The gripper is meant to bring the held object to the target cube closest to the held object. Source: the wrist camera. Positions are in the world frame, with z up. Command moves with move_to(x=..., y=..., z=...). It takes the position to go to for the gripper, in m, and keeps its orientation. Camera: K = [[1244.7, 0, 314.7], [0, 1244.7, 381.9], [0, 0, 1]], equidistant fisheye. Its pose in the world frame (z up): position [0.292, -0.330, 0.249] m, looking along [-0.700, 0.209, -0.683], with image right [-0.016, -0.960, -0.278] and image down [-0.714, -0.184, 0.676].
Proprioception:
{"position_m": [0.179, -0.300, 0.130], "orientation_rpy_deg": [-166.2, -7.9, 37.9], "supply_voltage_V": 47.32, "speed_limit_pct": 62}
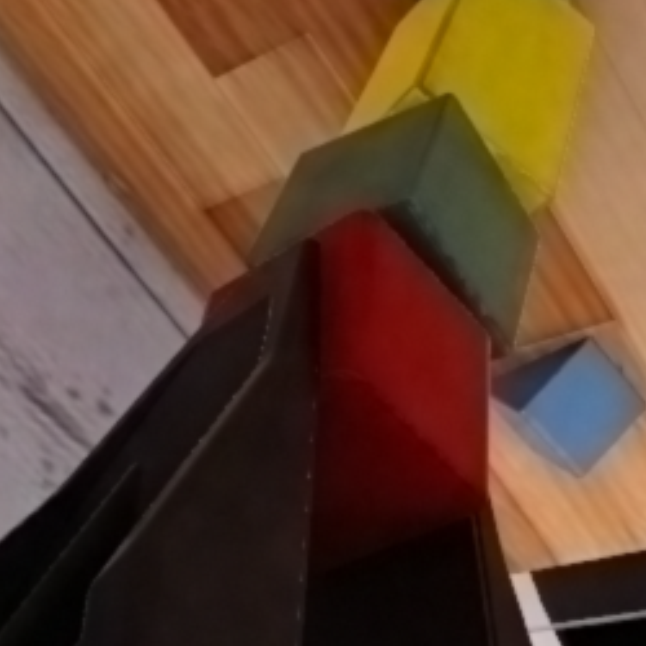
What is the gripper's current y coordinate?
-0.300

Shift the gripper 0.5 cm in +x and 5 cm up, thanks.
move_to(x=0.184, y=-0.300, z=0.180)

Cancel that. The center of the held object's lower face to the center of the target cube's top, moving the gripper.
move_to(x=0.177, y=-0.303, z=0.125)
